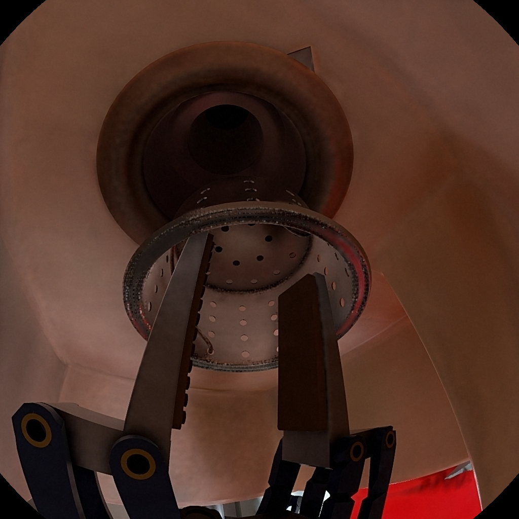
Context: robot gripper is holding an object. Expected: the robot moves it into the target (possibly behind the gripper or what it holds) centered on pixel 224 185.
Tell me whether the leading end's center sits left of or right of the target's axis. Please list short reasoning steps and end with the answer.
Leading end at (243, 243), target at (224, 185)
Gap along the axis ≈ 9.9 mm
Pushed straight in, it lands at (242, 229)
Its miss has a component of 15.5 px right
Scale that way ≈ 2.28 px/mm
Offset = 15.5 / 2.28 = 6.8 mm
Answer: Right

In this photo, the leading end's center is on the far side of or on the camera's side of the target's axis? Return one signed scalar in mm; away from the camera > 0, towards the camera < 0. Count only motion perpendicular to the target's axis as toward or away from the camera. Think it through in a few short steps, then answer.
Leading end at (243, 243), target at (224, 185)
Gap along the axis ≈ 9.9 mm
Pushed straight in, it lands at (242, 229)
Its miss has a component of 44.7 px away from the camera
Scale that way ≈ 1.87 px/mm
Offset = 44.7 / 1.87 = 23.9 mm
Answer: 23.9

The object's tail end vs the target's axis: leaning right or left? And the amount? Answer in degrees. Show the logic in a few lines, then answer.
Leading end at (243, 243)
30 mm back along its center line: (247, 294)
If it were straight, that would be at (249, 300)
The difference has a component of 1.4 px left
At about 2.86 px/mm, that's 1.4 / 2.86 = 0.5 mm
Its tail end leans asin(0.5 / 30) = 1° that way, so its leading end points right
Answer: Left, 1°

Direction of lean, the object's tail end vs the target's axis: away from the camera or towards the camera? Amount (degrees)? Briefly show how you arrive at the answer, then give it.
Leading end at (243, 243)
30 mm back along its center line: (247, 294)
If it were straight, that would be at (249, 300)
The difference has a component of 6.3 px towards the camera
At about 1.58 px/mm, that's 6.3 / 1.58 = 4.0 mm
Its tail end leans asin(4.0 / 30) = 8° that way, so its leading end points away from the camera
Answer: Towards, 8°

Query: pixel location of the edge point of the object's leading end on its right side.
(312, 240)

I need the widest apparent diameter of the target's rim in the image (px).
213 px

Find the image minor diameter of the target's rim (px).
187 px
